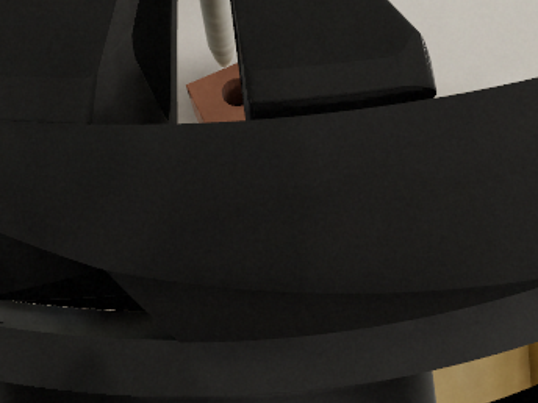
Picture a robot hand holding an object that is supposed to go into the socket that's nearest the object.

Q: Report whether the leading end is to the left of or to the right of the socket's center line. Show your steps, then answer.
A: Leading end at [224, 61], socket at [237, 92]
Gap along the axis ≈ 36.5 mm
Pushed straight in, it lands at [230, 97]
Its miss has a component of 7.6 px to the left
Scale that way ≈ 2.42 px/mm
Offset = 7.6 / 2.42 = 3.1 mm
Final answer: left
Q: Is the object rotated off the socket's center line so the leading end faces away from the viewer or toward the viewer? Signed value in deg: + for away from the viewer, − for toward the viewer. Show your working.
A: If it were straight, the object would be seen about 25° from end-on
It's seen about 25° from end-on
Its back end leans 25 - 25 = 0°
Final answer: 0
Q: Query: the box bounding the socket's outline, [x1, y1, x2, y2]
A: [221, 78, 252, 106]
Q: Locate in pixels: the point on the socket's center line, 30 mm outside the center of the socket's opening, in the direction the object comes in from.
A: [233, 63]
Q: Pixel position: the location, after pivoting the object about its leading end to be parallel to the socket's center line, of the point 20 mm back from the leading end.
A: [220, 36]
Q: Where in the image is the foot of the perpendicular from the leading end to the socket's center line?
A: [232, 55]
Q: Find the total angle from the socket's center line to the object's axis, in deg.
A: 0
